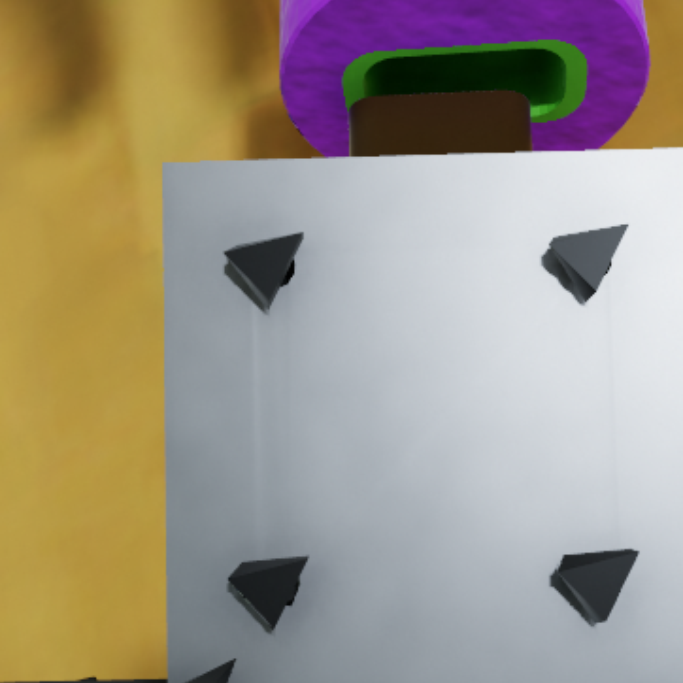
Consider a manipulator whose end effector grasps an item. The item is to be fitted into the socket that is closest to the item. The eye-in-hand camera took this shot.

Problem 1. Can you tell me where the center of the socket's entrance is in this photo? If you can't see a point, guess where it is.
(465, 87)
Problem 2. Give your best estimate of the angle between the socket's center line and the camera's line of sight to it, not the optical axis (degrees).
50.9 deg
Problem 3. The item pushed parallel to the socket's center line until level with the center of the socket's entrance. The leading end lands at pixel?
(438, 95)
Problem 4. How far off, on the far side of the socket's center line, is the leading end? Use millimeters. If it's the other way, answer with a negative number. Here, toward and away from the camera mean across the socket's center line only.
1.1
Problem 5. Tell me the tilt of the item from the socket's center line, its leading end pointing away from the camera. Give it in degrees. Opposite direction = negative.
-7.7
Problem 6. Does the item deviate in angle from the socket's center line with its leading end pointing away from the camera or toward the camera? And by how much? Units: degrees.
toward, 7.7 deg
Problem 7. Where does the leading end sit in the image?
(439, 114)
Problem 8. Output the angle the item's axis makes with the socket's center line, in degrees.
7.8 deg
